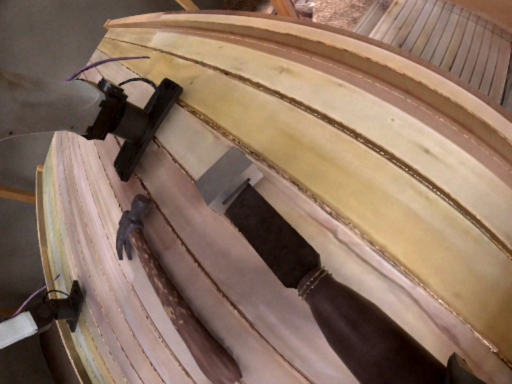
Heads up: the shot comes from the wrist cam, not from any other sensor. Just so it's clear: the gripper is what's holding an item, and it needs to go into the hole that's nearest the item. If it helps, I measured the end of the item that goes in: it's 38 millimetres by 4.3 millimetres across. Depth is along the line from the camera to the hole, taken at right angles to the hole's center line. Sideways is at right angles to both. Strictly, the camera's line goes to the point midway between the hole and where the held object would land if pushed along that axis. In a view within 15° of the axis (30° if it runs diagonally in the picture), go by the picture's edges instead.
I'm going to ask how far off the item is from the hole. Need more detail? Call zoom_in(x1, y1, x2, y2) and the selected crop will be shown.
zoom_in(160, 120, 350, 310)
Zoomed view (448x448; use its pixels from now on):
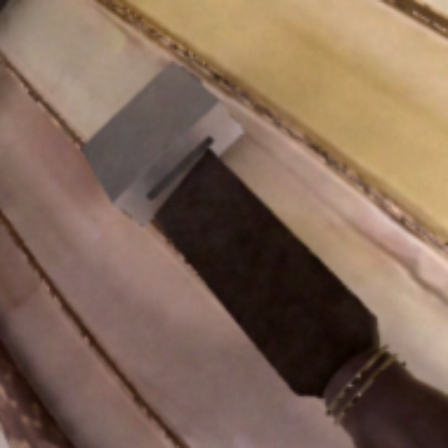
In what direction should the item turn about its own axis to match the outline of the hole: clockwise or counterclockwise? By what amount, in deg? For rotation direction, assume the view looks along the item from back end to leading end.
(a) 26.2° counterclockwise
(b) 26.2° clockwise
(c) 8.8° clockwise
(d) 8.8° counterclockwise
c
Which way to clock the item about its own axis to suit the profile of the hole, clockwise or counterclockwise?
clockwise
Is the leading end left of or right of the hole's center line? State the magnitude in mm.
left, 3 mm
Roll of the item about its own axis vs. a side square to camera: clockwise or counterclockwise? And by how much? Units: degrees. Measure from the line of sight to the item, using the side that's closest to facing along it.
counterclockwise, 12.7°
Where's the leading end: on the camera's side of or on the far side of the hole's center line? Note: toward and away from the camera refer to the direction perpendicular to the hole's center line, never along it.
far side
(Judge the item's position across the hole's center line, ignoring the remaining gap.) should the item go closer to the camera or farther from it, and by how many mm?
closer to the camera, 3 mm
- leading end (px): (181, 182)
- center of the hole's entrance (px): (180, 168)
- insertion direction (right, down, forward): [-0.48, -0.49, 0.73]
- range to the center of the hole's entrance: 23.6 cm
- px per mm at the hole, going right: 2.3
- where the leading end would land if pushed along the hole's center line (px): (177, 177)
